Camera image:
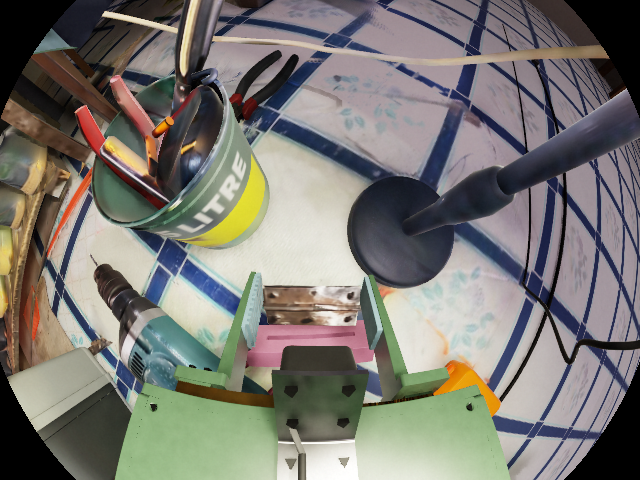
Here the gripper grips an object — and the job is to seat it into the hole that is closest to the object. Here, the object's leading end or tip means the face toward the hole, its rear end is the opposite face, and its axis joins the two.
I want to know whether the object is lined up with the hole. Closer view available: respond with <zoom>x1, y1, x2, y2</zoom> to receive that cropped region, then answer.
<zoom>210, 220, 380, 390</zoom>
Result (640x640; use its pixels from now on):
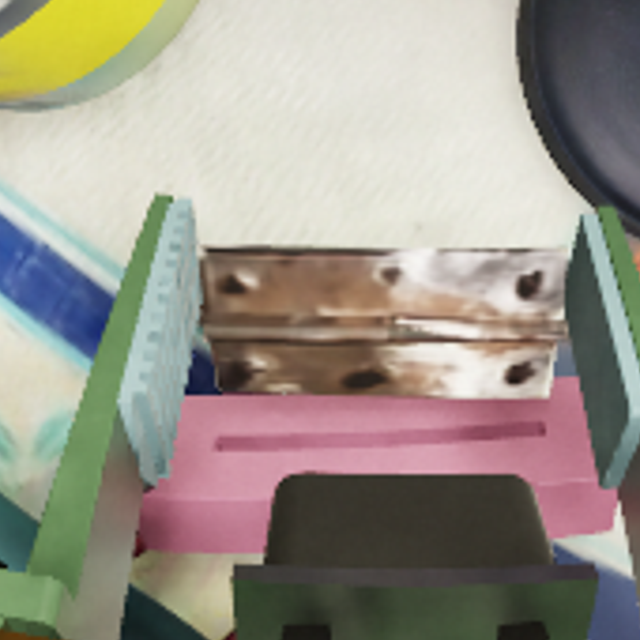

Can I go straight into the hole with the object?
No. Swing the object's rear end 6.0° left, pivoting on its leading end. Shift the object 2.4 mm left and 1.2 mm away from the camera. Then push it straight in.

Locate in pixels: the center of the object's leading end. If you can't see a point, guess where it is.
[384, 396]

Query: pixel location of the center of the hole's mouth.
[377, 439]

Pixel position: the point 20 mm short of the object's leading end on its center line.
[389, 326]

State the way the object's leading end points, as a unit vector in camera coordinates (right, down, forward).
[-0.06, 0.90, 0.43]

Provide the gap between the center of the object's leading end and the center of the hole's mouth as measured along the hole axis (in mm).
14.8 mm

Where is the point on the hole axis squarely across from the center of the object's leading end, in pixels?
[373, 393]

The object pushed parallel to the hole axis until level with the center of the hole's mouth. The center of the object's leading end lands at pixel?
[388, 442]

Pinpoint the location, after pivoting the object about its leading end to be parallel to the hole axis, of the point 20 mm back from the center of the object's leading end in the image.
[378, 325]
